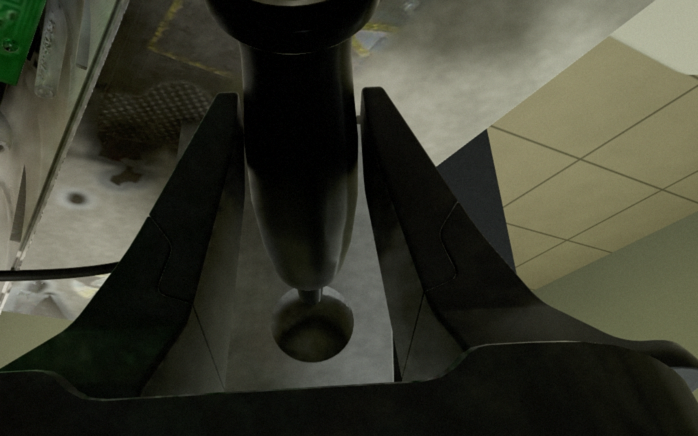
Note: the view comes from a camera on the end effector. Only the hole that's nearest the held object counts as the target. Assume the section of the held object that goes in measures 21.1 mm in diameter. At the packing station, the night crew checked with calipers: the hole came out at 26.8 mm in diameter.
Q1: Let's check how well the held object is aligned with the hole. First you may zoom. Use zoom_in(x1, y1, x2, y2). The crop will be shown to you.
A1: zoom_in(170, 146, 460, 436)
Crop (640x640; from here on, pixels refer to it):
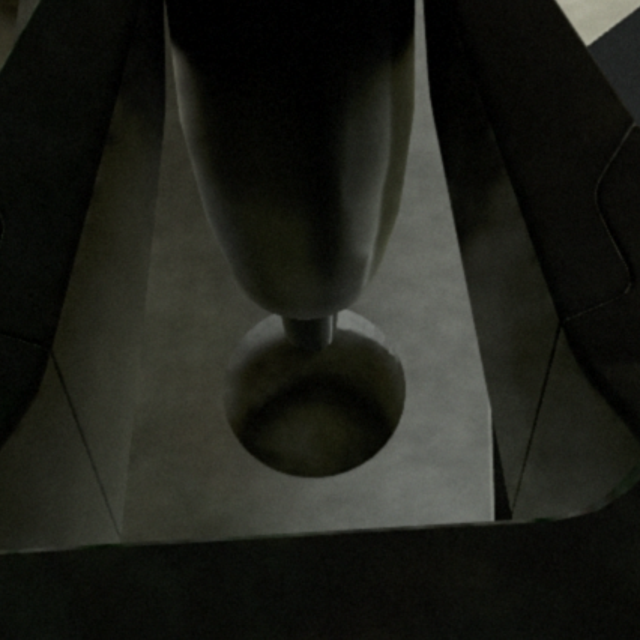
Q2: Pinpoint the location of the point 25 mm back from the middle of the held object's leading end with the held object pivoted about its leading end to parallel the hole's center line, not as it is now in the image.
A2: (307,250)
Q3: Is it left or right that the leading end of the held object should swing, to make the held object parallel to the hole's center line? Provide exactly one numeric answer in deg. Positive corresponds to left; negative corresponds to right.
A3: 0
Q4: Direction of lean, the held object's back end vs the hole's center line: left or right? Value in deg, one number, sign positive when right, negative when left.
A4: 0
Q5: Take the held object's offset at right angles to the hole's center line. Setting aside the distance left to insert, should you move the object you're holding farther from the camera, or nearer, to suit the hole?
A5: Nearer
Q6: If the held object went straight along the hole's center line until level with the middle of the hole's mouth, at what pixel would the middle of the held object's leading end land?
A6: (312,375)
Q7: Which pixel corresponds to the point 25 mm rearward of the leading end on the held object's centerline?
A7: (305,250)
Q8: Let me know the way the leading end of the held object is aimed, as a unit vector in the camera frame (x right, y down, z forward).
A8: [-0.03, 0.47, 0.88]
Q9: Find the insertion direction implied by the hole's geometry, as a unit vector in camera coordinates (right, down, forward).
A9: [-0.03, 0.47, 0.88]
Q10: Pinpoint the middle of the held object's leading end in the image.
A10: (310,327)
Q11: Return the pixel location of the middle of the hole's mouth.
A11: (314,388)
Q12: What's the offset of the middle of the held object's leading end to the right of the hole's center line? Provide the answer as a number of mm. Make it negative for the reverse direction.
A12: -0.3
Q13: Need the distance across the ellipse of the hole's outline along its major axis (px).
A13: 183
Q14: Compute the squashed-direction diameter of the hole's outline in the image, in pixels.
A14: 172
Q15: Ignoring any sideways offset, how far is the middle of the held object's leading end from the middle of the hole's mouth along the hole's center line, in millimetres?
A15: 18.6 mm
